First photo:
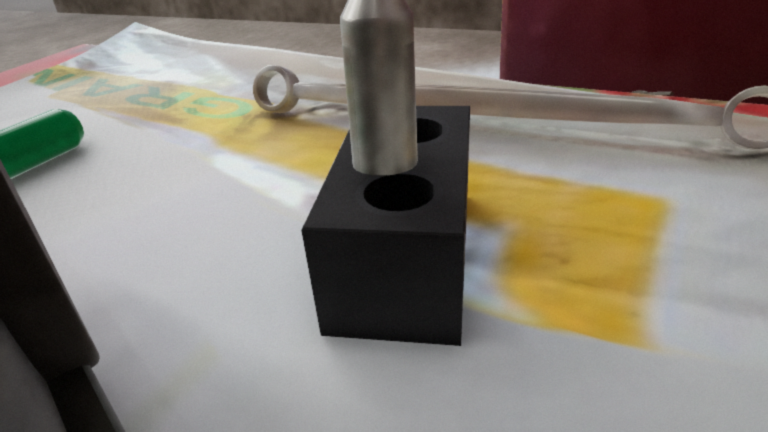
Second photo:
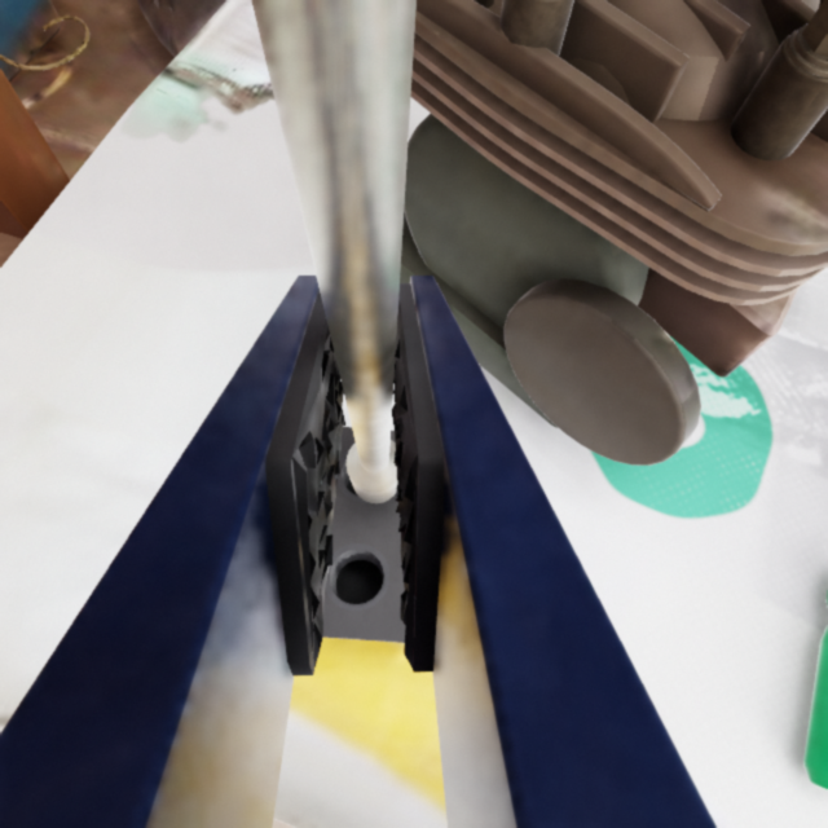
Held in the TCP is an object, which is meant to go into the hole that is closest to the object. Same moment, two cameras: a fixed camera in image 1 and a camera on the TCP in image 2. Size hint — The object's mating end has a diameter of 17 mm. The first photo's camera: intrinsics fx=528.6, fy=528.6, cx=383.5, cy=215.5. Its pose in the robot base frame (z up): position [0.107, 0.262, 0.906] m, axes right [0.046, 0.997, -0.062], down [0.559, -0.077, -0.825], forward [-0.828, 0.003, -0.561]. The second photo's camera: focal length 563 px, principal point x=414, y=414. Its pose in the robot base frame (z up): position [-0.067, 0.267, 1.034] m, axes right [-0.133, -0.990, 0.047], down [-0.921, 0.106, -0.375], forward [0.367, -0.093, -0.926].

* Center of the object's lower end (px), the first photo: x=385, y=164
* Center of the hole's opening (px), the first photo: x=399, y=191
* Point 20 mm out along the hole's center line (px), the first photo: x=395, y=119
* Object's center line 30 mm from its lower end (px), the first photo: x=379, y=43
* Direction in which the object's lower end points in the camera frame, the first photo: [0.04, 0.89, 0.45]
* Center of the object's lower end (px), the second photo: x=376, y=479
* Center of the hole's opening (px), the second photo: x=367, y=472
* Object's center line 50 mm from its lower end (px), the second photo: x=372, y=454
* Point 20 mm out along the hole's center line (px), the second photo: x=365, y=455
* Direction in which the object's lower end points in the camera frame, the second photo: [-0.04, 0.25, 0.97]
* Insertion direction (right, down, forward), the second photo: [-0.05, 0.38, 0.93]
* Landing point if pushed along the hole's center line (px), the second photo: x=376, y=484
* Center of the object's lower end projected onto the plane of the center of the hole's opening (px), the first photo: x=386, y=183
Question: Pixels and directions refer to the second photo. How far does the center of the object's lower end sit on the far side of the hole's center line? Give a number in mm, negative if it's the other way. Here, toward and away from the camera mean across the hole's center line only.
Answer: -4.6
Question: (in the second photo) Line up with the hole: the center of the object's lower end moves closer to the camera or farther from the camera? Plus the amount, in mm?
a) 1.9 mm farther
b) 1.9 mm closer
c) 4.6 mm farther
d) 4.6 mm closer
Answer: c
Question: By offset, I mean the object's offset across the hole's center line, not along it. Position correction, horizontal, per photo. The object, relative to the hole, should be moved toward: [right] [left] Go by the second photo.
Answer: Left
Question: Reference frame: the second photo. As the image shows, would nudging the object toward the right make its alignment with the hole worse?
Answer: Yes
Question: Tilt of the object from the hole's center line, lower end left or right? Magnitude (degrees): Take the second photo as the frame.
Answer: Right, 1°
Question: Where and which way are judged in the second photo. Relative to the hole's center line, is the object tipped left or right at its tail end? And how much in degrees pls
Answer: Left, 1°
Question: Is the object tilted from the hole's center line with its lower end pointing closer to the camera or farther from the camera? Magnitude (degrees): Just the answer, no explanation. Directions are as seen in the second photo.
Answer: Farther, 7°
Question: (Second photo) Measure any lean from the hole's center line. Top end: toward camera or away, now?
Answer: toward
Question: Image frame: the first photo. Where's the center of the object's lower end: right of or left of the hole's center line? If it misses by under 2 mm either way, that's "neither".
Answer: Left
